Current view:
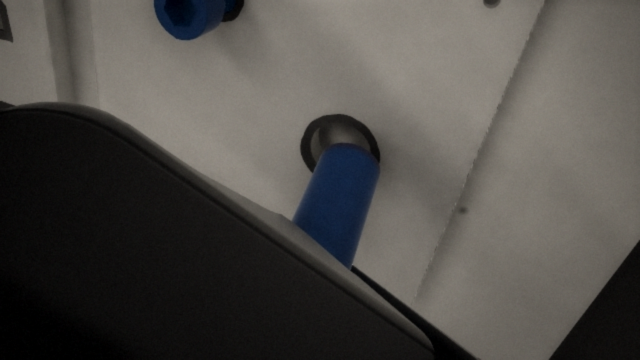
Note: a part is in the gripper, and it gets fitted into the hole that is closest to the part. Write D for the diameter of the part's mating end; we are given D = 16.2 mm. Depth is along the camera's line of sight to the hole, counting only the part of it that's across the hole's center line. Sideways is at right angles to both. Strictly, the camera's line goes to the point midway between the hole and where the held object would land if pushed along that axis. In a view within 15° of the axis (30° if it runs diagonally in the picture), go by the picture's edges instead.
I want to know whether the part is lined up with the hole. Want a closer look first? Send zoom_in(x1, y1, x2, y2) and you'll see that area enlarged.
zoom_in(270, 120, 440, 290)
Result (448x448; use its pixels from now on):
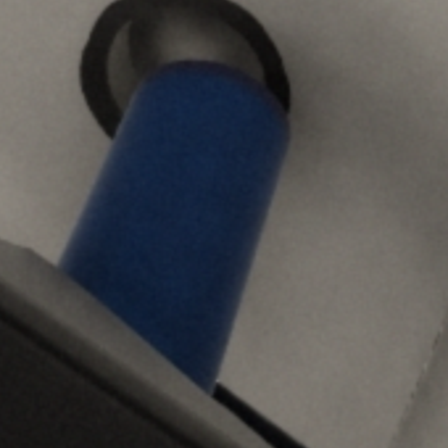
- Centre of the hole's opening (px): (183, 84)
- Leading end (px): (211, 119)
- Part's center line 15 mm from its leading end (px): (169, 229)
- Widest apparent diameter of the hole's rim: 168 px
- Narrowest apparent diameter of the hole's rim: 143 px
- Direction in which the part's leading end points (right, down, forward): [0.30, -0.69, 0.66]
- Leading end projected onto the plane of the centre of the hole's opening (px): (222, 100)
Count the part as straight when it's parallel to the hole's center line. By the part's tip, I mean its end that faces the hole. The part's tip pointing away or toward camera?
toward
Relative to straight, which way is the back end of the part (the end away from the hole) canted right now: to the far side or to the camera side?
Far side
